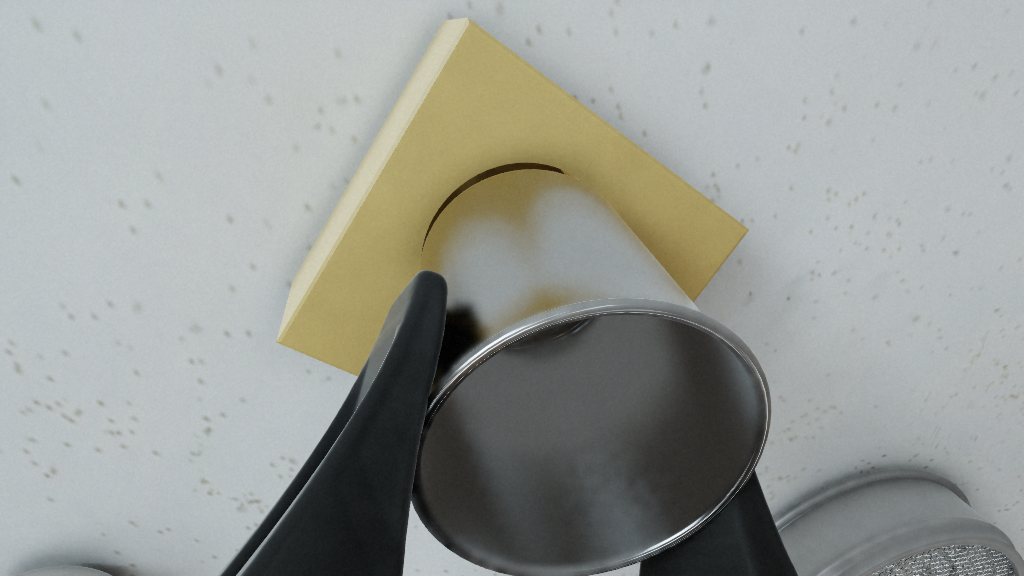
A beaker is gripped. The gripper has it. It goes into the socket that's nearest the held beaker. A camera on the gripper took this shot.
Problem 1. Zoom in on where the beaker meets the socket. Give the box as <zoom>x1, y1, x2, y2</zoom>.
<zoom>310, 6, 880, 576</zoom>
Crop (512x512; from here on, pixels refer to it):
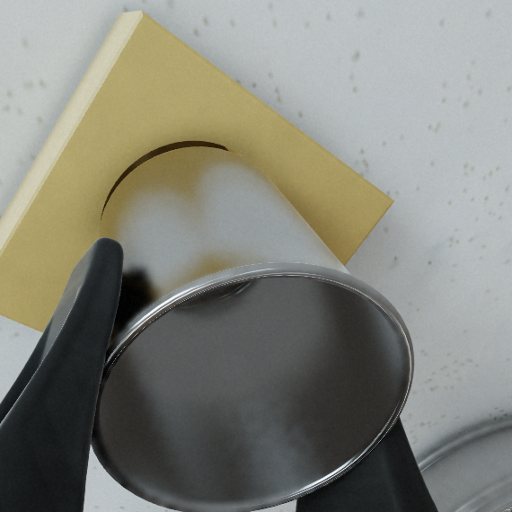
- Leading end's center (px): x=191, y=232
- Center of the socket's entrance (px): x=188, y=229
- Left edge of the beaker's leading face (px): x=101, y=237
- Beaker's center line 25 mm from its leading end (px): x=205, y=271
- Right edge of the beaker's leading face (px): x=278, y=228
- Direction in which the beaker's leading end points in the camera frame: [-0.15, -0.49, 0.86]
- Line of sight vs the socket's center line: 25°
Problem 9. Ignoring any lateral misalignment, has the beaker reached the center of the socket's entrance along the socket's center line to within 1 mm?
No
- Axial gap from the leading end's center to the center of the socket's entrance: 12.1 mm
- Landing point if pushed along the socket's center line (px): x=183, y=220
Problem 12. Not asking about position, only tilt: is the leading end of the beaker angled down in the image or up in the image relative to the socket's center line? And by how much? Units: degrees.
Up, 6°
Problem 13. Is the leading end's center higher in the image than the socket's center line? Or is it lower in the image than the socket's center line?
Higher
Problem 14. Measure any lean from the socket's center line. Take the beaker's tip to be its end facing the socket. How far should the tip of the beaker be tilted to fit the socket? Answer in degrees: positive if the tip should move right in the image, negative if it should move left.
-5°
